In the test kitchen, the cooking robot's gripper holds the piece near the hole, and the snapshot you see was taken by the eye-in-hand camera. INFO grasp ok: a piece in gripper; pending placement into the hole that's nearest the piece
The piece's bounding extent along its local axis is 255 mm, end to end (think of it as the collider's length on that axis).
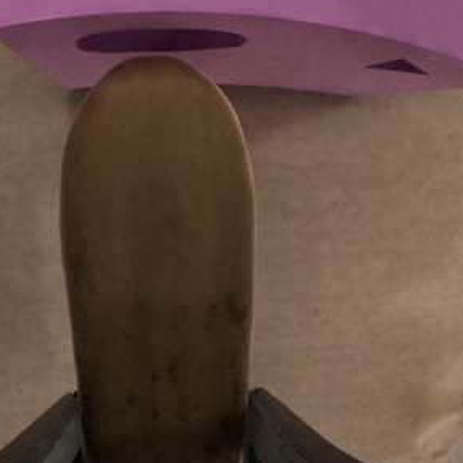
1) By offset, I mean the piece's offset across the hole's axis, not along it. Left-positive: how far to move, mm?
-2 mm
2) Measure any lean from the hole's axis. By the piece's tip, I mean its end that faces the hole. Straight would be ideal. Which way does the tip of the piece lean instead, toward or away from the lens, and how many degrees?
Away from the lens, 3°
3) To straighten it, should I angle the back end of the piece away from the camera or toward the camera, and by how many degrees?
Away from the camera, 3 degrees
